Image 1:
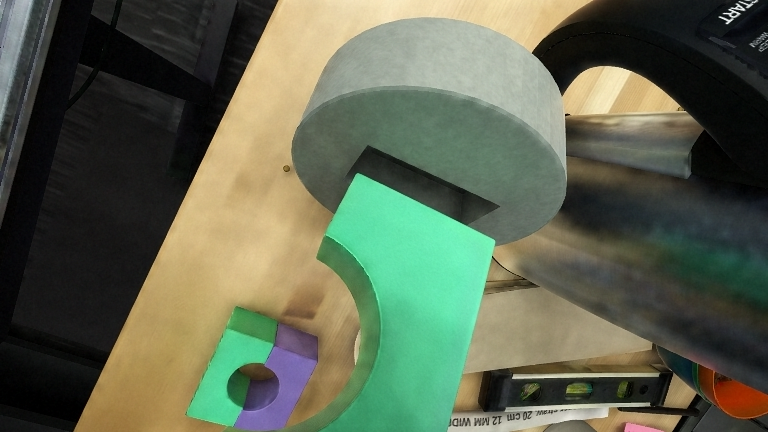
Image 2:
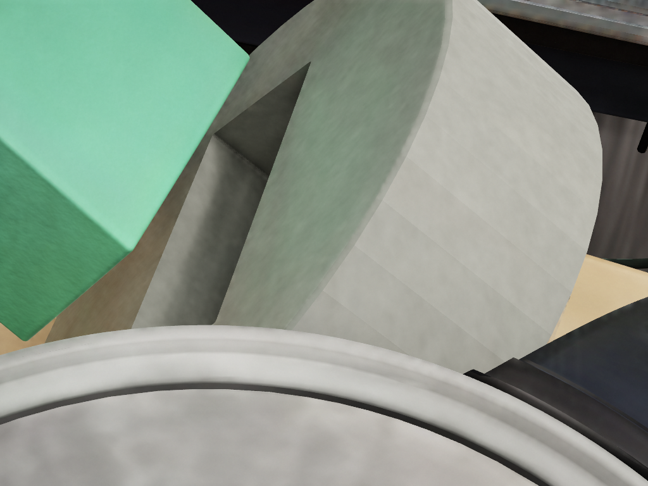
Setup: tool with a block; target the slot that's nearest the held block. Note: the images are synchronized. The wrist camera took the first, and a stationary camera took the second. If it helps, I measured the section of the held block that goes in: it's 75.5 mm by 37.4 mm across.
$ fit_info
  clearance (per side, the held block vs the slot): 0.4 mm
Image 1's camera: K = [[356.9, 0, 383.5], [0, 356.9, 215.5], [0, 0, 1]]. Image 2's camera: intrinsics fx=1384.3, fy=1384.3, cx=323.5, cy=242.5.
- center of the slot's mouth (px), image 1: [419, 193]
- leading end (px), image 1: [414, 220]
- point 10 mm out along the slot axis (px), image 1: [415, 209]
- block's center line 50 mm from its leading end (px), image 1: [379, 309]
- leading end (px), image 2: [147, 192]
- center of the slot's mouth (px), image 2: [213, 216]
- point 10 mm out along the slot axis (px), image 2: [177, 189]
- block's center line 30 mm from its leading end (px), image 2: [36, 95]
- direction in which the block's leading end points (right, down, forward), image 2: [0.72, 0.65, 0.25]
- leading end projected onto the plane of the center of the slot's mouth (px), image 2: [200, 231]
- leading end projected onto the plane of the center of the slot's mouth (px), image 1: [419, 197]
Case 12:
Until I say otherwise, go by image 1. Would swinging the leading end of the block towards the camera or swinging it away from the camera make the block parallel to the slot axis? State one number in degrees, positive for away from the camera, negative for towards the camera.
-1
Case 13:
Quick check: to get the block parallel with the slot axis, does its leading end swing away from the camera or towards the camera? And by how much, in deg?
towards, 1°
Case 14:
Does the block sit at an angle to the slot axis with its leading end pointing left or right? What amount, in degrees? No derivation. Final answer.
right, 9°
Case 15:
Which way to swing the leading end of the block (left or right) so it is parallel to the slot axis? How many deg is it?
left, 9°
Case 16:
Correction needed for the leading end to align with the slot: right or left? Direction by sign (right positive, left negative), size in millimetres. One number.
-0.6
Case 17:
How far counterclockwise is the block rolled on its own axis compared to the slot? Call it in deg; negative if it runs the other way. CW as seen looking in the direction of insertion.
8
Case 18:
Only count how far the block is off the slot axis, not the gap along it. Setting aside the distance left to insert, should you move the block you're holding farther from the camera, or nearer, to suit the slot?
Nearer
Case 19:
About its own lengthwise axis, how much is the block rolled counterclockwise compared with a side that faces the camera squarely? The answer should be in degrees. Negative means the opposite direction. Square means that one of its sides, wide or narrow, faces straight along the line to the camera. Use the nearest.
-10
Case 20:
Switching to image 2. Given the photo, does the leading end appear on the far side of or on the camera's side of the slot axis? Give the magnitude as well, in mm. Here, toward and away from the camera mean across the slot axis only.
far side, 1.3 mm
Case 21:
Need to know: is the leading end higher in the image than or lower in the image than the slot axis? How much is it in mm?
lower, 4.2 mm
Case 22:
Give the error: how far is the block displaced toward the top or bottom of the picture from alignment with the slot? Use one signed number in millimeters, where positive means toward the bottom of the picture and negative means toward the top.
+4.2 mm
